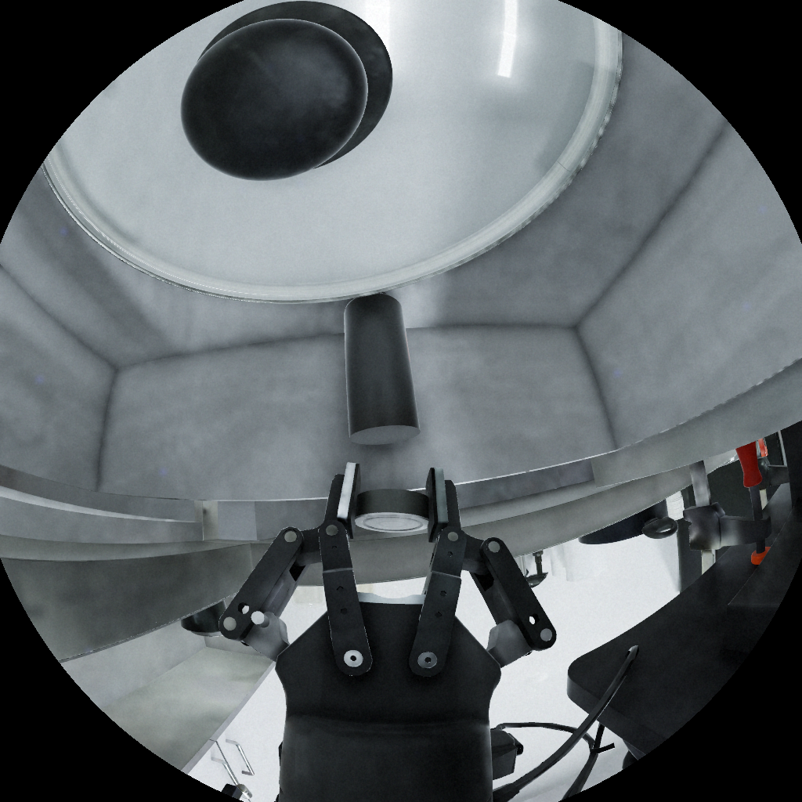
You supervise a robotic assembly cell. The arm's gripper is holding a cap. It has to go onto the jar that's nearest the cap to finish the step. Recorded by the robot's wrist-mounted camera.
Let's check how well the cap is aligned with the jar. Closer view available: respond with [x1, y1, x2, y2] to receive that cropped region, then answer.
[300, 390, 480, 570]
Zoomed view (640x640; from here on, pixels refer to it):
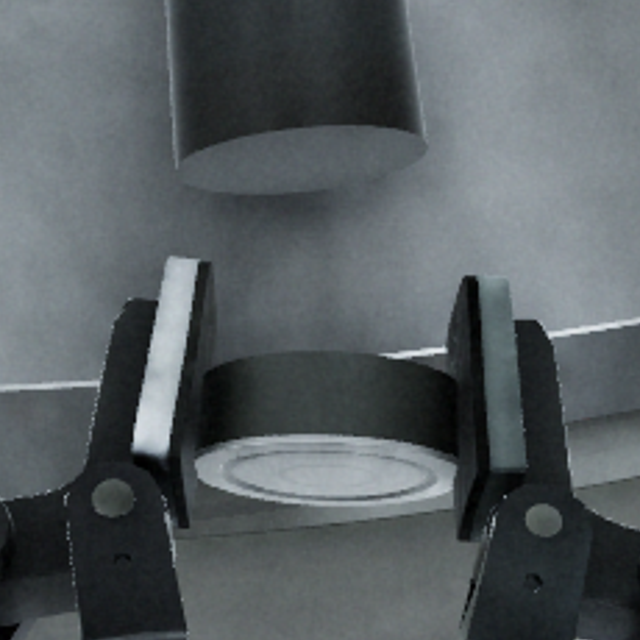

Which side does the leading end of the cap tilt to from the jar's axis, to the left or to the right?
right

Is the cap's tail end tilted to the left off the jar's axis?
yes

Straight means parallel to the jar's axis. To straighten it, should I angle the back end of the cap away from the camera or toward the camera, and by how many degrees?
Away from the camera, 16 degrees

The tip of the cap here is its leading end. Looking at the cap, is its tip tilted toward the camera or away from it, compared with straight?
away
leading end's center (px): [331, 396]
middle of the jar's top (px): [302, 163]
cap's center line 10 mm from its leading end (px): [329, 459]
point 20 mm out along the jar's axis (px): [315, 287]
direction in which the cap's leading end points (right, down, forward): [0.02, -0.80, 0.61]
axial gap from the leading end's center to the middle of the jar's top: 0.0372 m
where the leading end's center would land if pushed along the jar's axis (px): [304, 163]
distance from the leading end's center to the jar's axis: 0.0004 m
